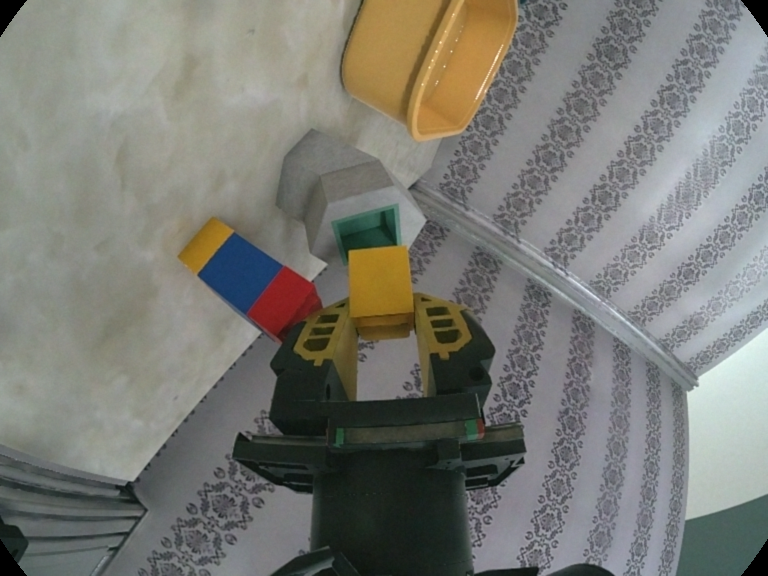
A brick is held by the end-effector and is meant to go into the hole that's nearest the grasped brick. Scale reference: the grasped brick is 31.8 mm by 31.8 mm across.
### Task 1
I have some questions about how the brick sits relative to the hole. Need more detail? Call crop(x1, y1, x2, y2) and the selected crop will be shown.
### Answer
crop(260, 160, 450, 350)
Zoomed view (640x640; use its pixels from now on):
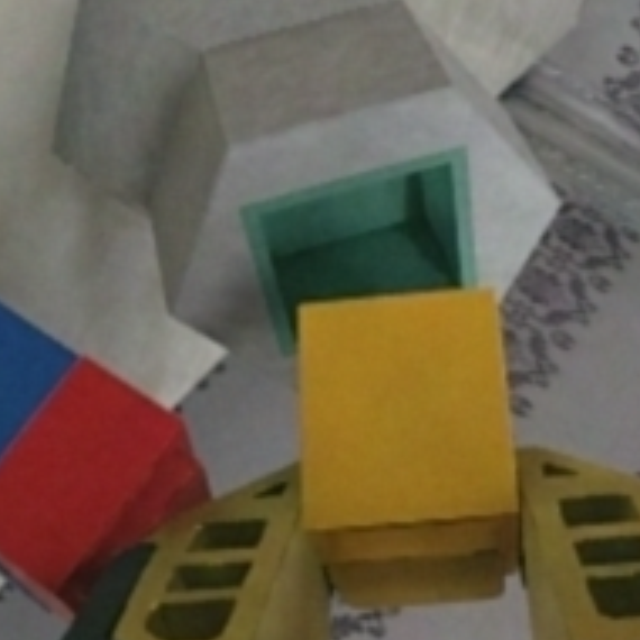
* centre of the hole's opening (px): (368, 257)
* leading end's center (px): (405, 343)
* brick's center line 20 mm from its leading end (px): (411, 449)
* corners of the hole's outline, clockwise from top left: (258, 215), (451, 161), (463, 295), (294, 344)
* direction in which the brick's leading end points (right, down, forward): [-0.06, -0.91, 0.42]
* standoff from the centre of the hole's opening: 24.4 mm
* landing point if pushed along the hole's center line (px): (368, 250)
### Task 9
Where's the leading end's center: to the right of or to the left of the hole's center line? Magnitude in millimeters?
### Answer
0.5 mm right
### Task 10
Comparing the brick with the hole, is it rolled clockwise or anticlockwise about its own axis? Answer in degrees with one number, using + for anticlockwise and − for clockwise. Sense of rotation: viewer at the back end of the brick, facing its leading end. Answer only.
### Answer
1.0
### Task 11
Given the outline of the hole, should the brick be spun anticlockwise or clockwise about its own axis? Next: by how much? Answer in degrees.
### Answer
1.0° clockwise
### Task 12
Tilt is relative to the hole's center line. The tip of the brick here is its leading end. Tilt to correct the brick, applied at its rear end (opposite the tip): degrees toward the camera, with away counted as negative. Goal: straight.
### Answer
9.0°
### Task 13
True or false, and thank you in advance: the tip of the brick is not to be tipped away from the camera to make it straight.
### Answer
False
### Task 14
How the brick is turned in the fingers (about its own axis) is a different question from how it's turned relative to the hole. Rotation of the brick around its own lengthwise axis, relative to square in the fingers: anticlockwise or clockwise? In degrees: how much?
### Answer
0.2° anticlockwise
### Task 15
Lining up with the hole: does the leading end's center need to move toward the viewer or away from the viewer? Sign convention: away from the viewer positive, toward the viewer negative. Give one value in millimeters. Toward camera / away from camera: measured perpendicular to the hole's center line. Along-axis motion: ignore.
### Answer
1.8
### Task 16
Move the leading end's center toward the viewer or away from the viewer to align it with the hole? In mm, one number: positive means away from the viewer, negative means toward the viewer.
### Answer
1.8
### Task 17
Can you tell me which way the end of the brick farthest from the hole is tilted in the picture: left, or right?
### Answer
Left
